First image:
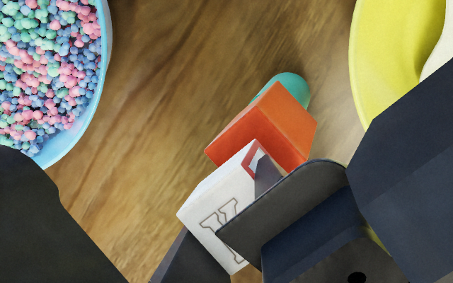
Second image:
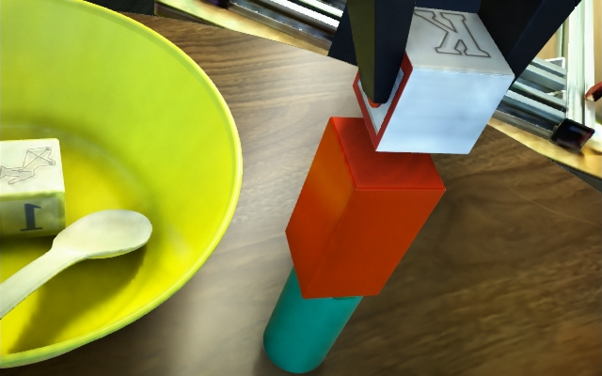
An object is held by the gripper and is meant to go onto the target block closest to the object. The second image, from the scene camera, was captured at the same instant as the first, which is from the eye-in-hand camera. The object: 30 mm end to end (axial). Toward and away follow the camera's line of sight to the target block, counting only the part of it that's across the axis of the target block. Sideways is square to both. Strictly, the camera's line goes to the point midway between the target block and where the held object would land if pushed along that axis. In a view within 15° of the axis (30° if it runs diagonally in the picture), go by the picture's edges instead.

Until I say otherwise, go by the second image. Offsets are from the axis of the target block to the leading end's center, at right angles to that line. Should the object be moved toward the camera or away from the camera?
toward the camera
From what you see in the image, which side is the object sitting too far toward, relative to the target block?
The right
